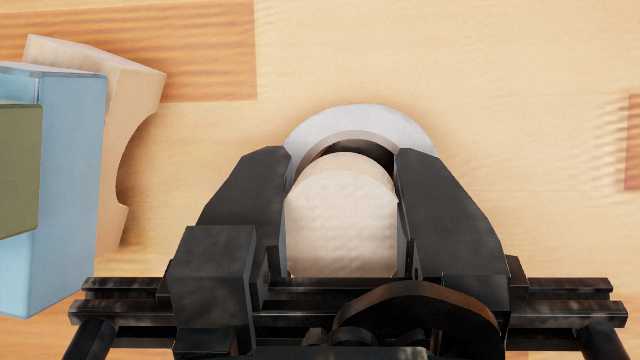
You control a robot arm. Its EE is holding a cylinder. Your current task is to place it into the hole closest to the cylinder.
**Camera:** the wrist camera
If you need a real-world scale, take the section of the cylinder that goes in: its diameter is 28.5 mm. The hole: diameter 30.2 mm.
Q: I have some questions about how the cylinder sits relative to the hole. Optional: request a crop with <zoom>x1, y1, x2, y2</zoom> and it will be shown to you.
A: <zoom>210, 90, 450, 330</zoom>
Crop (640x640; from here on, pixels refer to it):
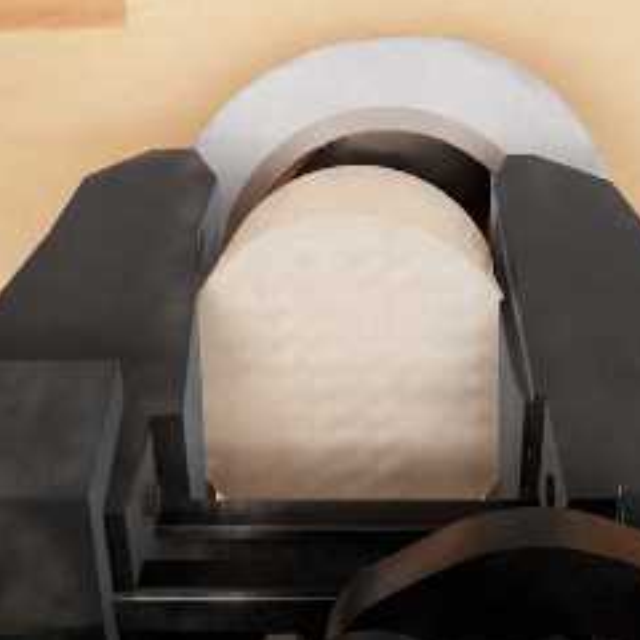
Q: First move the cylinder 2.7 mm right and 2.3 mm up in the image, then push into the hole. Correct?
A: Not yet. Swing the cylinder's rear end 5.4° left, pivoting on its leading end. Then make that move, and guide it straight in.
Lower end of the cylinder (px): (358, 305)
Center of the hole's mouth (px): (387, 280)
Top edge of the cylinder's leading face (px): (359, 164)
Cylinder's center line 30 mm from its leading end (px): (347, 379)
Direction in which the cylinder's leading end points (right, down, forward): [0.07, -0.16, 0.99]
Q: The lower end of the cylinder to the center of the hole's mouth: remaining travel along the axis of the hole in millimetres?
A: Unclear from nearly end-on: probably 0 to 9 mm. A look from the side would settle it.
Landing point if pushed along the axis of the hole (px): (360, 302)
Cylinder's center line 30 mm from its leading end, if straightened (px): (312, 374)
